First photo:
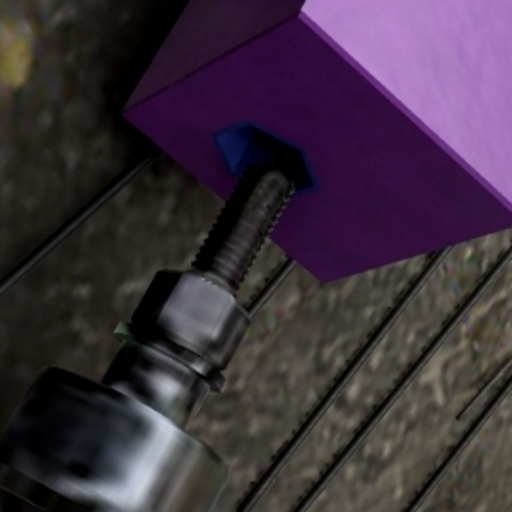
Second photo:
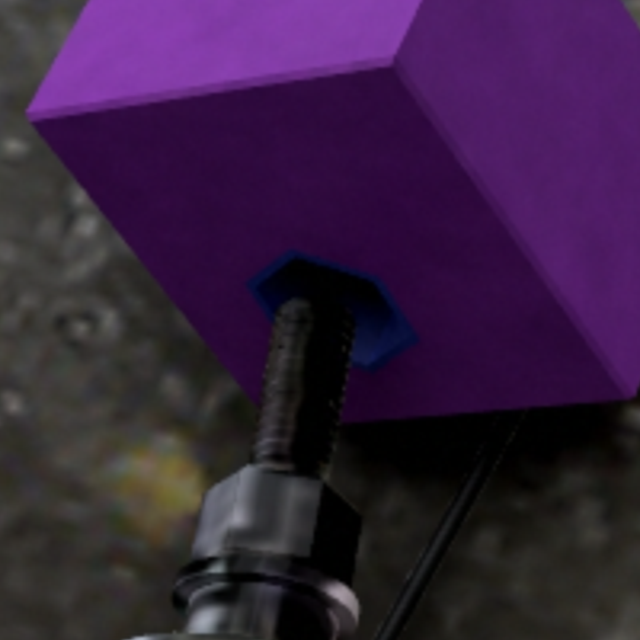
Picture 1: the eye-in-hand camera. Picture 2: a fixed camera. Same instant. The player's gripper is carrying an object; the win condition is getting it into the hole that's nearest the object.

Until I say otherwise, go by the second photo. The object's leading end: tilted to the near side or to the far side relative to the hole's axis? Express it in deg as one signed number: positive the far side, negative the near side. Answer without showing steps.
-5
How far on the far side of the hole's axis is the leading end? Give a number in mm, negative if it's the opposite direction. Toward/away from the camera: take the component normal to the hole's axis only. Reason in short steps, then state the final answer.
The second photo: leading end at [317, 311], hole at [332, 311]
The first photo: leading end at [273, 172], hole at [265, 161]
Let g be the gap along the axis, d the offset away from the second photo's camera, and s the offset to the right in the second photo
s ≈ -1.2 mm
In the second photo it looks 0.5 mm out along the axis: 0.83 g + 0.56 d = 0.5
In the first photo it looks 1.7 mm across the axis (right is positive): -0.94 d + 0.35 s = 1.7
Solving: g = 2.1 mm, d = -2.3 mm
Final answer: -2.3
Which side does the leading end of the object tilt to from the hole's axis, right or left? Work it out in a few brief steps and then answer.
Leading end at [317, 311]
30 mm back along its center line: [264, 610]
If it were straight, that would be at [194, 570]
The difference has a component of 80.6 px right
At about 11.5 px/mm, that's 80.6 / 11.5 = 7.0 mm
Its tail end leans asin(7.0 / 30) = 13° that way, so its leading end points left
Final answer: Left
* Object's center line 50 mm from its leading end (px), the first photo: [94, 494]
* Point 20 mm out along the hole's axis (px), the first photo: [203, 274]
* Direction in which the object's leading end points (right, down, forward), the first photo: [0.48, -0.86, 0.19]
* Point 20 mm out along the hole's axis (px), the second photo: [252, 479]
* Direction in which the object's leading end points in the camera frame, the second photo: [0.14, -0.86, 0.50]
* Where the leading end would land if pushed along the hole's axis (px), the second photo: [325, 293]
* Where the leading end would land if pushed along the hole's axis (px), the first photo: [279, 160]
